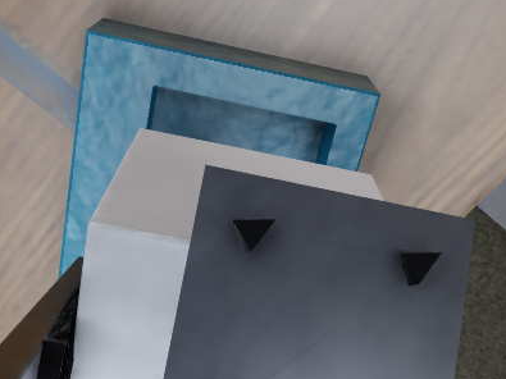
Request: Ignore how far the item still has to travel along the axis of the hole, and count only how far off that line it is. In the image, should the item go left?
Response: Yes

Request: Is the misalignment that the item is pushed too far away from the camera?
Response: No
